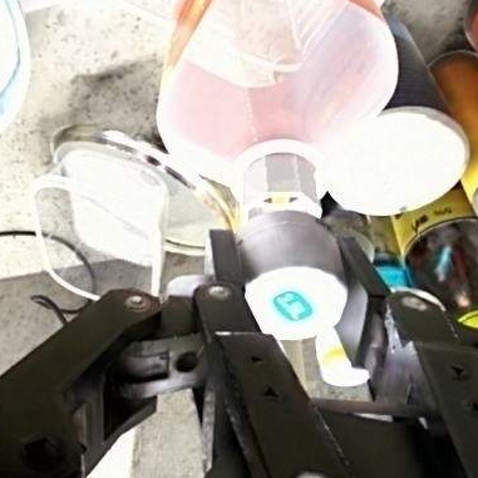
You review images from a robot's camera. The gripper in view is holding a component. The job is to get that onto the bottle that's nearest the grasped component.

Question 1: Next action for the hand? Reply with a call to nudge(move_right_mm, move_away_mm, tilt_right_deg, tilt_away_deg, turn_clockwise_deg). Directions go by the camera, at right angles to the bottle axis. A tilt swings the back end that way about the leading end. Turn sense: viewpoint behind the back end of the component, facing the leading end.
nudge(0.1, 1.8, -3, 5, 0)
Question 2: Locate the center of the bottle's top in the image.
(279, 220)
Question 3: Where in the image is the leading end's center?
(282, 249)
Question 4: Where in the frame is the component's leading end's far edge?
(286, 285)
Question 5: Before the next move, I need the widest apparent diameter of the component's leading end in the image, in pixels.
109
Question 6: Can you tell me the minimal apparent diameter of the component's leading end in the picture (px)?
76
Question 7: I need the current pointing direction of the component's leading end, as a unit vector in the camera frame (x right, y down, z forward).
[0.07, -0.65, 0.76]
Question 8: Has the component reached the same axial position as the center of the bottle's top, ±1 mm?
no
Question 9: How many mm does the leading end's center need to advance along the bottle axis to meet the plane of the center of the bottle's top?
14.0 mm
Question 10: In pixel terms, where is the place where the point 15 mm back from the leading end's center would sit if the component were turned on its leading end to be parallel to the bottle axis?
(286, 290)
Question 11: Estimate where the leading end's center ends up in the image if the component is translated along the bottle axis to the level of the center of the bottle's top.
(279, 216)
